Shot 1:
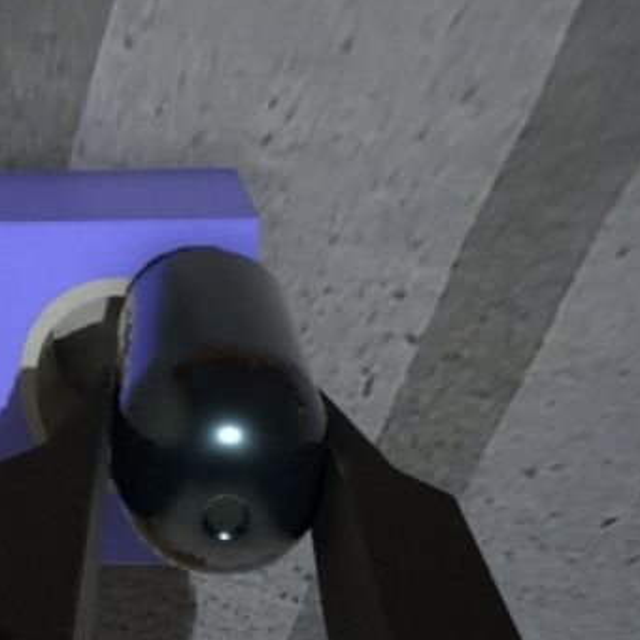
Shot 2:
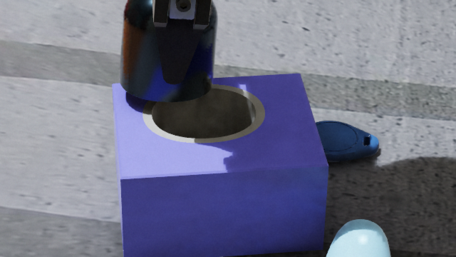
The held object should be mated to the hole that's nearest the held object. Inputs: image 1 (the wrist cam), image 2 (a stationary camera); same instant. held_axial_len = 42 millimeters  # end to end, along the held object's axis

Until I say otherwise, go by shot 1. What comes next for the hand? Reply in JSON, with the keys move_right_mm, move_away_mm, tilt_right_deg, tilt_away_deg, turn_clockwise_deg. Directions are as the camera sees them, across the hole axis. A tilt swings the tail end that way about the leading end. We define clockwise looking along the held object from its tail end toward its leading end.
{"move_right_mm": -15.3, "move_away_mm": 13.3, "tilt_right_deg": 0, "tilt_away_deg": -5, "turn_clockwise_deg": 0}
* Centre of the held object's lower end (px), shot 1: (205, 343)
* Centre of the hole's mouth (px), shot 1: (124, 392)
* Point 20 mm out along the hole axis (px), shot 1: (119, 454)
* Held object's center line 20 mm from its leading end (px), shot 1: (213, 412)
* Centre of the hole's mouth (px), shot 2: (203, 112)
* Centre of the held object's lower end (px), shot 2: (165, 80)
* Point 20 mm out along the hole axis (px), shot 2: (203, 69)
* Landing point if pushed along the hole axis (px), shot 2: (166, 93)
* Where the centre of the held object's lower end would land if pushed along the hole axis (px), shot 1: (203, 328)
